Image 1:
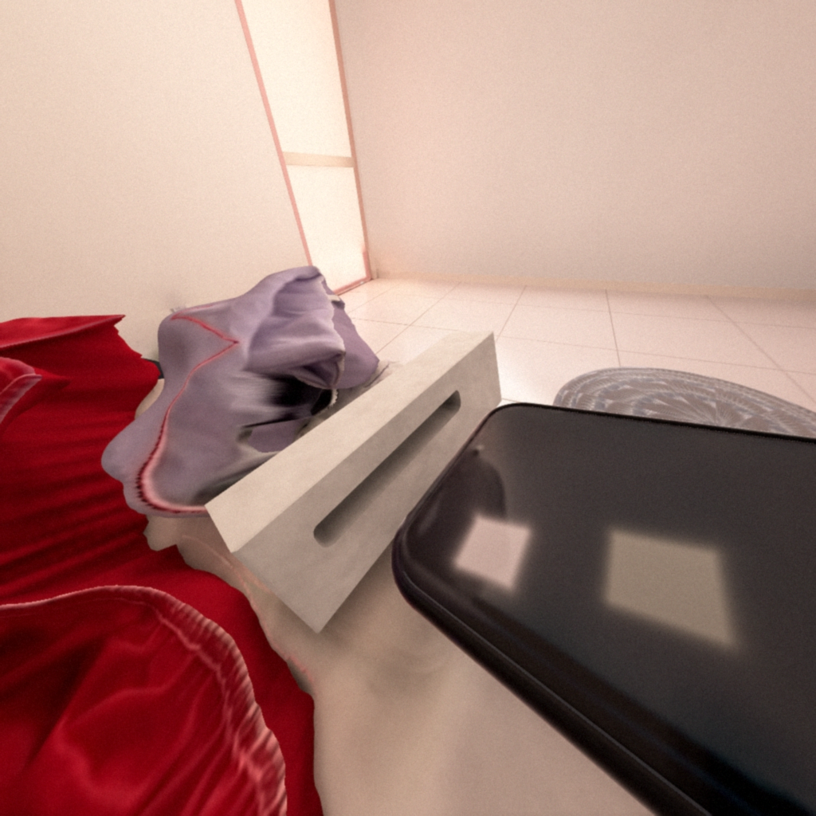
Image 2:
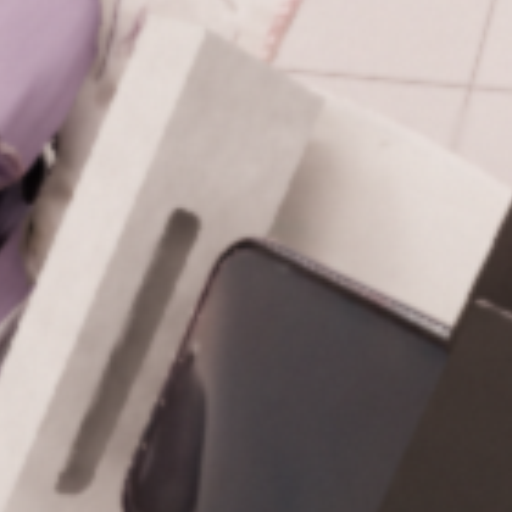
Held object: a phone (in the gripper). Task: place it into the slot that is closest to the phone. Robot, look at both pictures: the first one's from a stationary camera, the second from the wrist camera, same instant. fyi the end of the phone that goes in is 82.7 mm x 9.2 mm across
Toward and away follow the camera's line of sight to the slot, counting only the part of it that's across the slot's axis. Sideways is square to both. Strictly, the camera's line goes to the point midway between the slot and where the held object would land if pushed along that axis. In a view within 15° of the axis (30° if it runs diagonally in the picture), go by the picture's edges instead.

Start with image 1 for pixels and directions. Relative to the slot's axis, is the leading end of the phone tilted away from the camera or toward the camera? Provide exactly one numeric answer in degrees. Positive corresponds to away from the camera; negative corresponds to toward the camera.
-0.7
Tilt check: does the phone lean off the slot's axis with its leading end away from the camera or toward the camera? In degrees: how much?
Toward, 0.7°
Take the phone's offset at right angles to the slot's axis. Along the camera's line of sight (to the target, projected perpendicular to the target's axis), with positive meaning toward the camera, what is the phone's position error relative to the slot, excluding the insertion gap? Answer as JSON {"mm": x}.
{"mm": -4.9}
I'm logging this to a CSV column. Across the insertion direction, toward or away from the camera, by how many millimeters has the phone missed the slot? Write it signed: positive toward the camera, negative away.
-4.9
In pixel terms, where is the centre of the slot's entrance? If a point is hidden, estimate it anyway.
[406, 452]
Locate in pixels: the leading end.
[450, 466]
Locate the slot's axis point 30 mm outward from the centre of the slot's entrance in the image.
[476, 476]
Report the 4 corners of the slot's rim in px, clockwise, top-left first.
[309, 532], [458, 388], [462, 406], [325, 553]
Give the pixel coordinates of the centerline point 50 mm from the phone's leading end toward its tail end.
[631, 528]
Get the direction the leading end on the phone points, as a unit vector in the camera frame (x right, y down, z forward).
[-0.74, -0.14, 0.65]
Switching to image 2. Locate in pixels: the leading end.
[176, 372]
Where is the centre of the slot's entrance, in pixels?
[128, 355]
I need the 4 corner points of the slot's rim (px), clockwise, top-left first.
[174, 205], [205, 217], [85, 496], [51, 493]
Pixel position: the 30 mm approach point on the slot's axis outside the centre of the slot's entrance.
[186, 403]
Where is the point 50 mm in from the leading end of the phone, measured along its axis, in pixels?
[297, 464]
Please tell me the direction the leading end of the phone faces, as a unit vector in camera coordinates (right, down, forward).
[-0.61, -0.33, 0.71]
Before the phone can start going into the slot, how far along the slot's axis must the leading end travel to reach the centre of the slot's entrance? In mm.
17.3 mm
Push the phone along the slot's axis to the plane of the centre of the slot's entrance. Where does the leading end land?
[144, 346]
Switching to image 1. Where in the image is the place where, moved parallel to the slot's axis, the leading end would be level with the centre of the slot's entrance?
[414, 454]
